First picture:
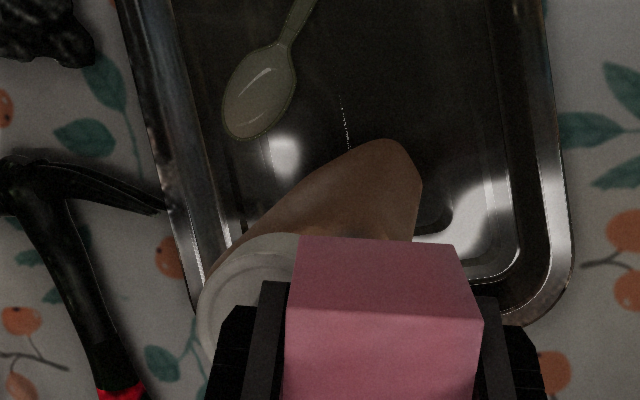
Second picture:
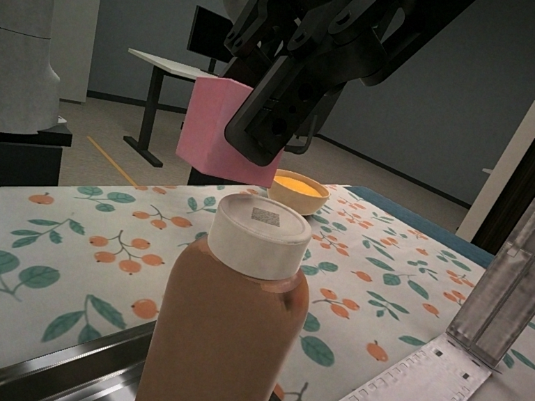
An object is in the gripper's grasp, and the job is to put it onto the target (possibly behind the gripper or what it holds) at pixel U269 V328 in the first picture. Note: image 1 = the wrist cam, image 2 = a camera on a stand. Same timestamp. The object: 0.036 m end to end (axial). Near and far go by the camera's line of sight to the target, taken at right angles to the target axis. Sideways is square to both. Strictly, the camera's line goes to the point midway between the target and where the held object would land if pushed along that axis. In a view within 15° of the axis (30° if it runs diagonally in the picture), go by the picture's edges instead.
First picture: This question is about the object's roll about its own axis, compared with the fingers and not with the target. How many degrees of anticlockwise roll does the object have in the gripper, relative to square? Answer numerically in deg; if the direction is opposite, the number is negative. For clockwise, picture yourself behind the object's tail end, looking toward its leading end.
1
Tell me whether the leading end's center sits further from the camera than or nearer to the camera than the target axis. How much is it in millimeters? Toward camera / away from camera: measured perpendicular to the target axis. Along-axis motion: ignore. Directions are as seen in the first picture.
Nearer, 21.2 mm
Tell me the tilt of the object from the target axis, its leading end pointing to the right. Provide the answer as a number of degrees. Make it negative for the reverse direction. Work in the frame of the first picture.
-10
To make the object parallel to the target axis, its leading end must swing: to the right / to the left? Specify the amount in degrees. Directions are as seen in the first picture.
Right, 10°
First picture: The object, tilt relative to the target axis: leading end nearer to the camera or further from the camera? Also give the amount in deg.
Nearer, 1°
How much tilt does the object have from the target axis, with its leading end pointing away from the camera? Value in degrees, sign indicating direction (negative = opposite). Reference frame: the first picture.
-1
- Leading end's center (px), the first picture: [371, 303]
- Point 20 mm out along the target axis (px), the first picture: [247, 365]
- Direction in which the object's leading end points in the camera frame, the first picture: [0.04, -0.32, 0.95]
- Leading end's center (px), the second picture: [221, 171]
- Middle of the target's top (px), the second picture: [267, 214]
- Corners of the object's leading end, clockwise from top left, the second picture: [174, 154], [235, 169], [271, 189], [201, 173]
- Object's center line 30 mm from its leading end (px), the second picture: [241, 105]
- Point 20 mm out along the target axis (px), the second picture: [283, 170]
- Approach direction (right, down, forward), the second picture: [-0.32, 0.88, 0.34]
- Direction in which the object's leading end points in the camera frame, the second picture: [-0.31, 0.93, 0.17]
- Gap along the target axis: 6.5 mm
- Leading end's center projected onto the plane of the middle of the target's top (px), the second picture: [217, 184]
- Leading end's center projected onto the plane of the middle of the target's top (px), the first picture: [374, 293]
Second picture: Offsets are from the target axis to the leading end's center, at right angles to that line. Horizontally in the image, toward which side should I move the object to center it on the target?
The right.
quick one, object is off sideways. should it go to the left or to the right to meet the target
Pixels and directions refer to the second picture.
to the right
